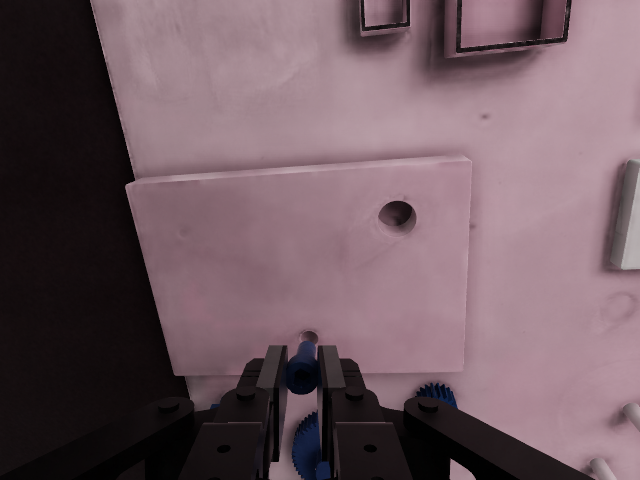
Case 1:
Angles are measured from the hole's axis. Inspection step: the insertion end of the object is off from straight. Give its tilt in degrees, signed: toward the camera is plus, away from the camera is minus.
-14°

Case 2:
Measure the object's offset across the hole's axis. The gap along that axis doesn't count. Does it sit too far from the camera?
No.
